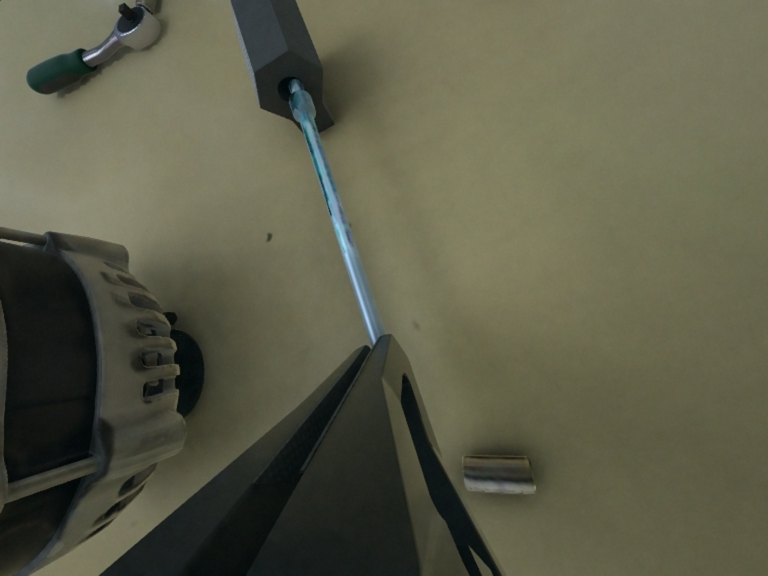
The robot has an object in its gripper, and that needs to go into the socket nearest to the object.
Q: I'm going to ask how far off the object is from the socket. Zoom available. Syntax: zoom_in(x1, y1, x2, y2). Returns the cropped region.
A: zoom_in(220, 40, 340, 160)
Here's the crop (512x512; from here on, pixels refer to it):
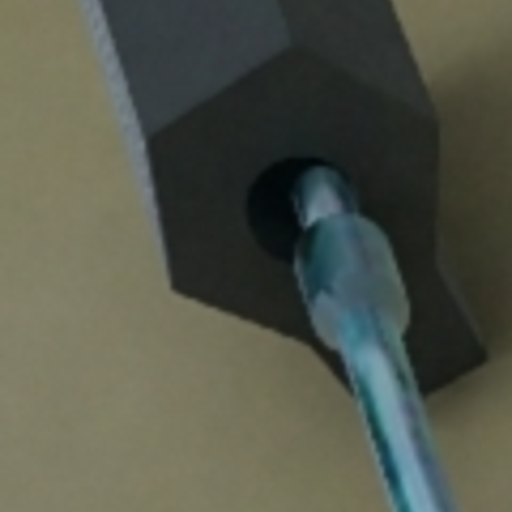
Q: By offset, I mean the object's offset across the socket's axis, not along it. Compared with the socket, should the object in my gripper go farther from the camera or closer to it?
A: It should go farther from the camera.
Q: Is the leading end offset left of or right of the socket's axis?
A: right
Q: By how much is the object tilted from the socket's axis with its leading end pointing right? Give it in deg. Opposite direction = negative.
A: 2
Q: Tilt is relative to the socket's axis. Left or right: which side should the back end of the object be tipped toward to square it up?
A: Right
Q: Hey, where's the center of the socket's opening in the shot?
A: (304, 213)
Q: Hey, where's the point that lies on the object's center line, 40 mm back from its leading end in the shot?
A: (415, 481)
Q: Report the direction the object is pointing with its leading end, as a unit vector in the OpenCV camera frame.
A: [-0.32, -0.92, 0.24]
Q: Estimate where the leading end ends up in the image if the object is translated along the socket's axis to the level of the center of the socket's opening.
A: (317, 180)
